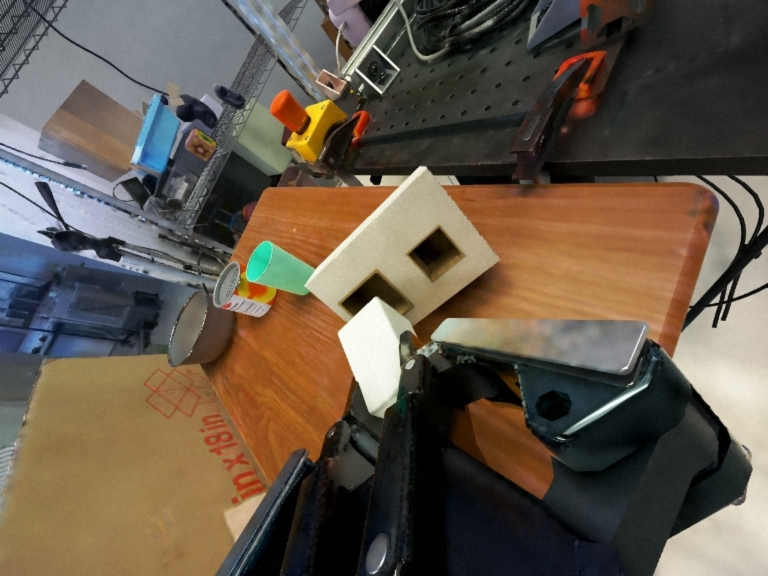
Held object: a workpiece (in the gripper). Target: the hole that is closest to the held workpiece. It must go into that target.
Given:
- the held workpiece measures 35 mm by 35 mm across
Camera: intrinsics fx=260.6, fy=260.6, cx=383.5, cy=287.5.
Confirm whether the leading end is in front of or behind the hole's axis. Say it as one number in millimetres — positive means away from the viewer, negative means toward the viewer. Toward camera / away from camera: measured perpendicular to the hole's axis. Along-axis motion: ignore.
4.5
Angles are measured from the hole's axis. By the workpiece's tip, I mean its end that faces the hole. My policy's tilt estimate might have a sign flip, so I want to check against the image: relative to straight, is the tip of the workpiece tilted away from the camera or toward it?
The tip is tilted toward the camera.
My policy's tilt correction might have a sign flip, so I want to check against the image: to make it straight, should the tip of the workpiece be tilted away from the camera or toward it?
The tip should be tilted away from the camera.
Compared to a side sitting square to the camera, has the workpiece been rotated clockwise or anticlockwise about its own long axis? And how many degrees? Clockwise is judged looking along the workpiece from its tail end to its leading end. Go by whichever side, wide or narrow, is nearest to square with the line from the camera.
25 deg anticlockwise
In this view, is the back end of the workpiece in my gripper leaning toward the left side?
No
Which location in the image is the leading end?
(374, 325)
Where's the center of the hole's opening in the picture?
(376, 305)
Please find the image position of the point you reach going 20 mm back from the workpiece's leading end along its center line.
(384, 347)
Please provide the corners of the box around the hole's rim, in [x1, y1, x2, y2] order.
[340, 271, 411, 334]
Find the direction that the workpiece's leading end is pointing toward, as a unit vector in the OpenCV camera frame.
[-0.32, -0.54, 0.78]
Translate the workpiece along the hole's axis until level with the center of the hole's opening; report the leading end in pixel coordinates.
(375, 310)
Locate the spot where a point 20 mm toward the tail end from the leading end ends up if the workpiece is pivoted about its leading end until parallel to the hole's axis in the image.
(372, 344)
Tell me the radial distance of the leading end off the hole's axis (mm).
4.5
